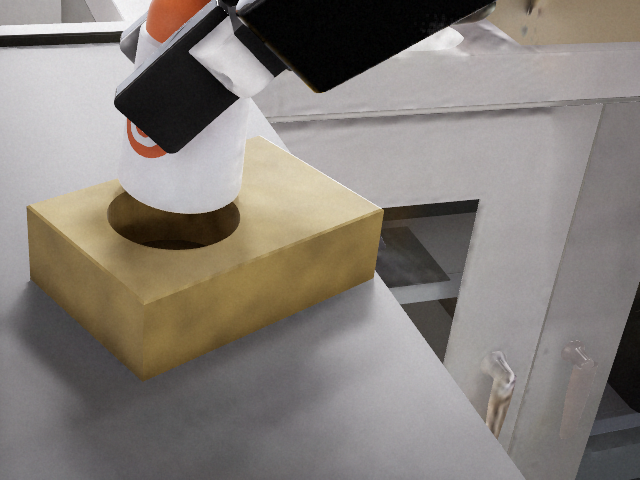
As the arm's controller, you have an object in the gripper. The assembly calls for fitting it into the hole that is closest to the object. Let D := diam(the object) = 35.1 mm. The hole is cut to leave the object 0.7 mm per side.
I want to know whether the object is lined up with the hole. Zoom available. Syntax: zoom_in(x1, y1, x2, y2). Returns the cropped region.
zoom_in(40, 80, 280, 320)
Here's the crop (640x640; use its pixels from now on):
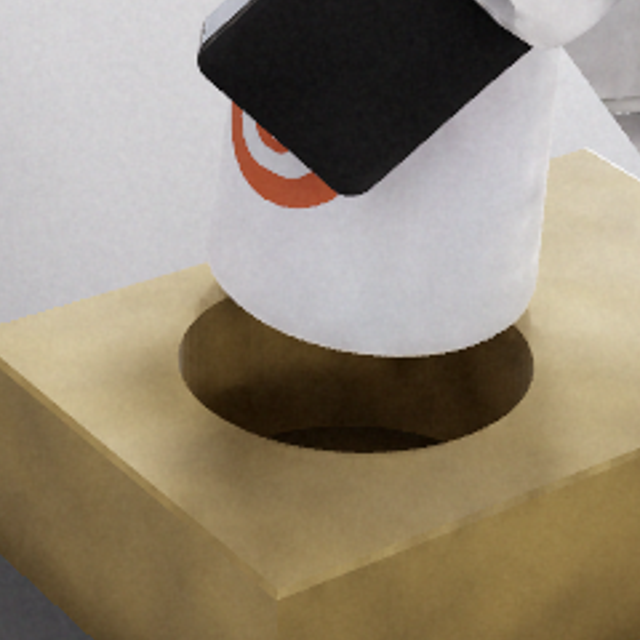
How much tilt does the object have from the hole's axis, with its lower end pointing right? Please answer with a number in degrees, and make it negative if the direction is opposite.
-5
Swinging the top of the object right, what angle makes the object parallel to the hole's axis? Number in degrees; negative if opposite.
-5
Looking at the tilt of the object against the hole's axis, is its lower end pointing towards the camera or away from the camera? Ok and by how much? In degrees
1° away
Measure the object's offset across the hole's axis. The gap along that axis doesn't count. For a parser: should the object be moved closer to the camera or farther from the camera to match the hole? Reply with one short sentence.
It should be moved closer to the camera.
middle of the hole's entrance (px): (357, 357)
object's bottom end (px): (369, 279)
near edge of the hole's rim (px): (354, 452)
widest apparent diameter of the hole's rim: 355 px
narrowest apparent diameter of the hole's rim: 180 px
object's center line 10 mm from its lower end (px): (381, 197)
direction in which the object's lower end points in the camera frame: [-0.19, 0.83, 0.52]
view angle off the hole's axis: 59°
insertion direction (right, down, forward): [-0.10, 0.85, 0.52]
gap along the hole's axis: 0.0024 m
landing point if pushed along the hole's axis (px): (369, 299)
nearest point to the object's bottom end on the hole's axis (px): (358, 337)
